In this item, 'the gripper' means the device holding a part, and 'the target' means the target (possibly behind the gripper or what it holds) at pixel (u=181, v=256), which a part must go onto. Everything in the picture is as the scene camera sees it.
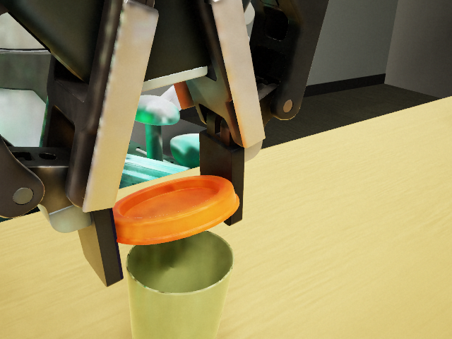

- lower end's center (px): [175, 214]
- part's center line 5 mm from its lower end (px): [172, 202]
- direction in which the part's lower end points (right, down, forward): [0.20, 0.95, 0.24]
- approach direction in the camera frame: [-0.02, 0.91, 0.41]
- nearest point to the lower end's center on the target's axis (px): [180, 210]
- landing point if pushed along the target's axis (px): [176, 260]
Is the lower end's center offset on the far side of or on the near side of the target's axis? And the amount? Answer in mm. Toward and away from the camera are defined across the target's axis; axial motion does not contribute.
2.7 mm to the near side
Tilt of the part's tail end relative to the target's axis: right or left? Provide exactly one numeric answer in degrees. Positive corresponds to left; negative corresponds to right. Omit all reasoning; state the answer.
12
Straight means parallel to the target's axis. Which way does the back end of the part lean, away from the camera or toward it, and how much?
Away from the camera, 11 degrees.
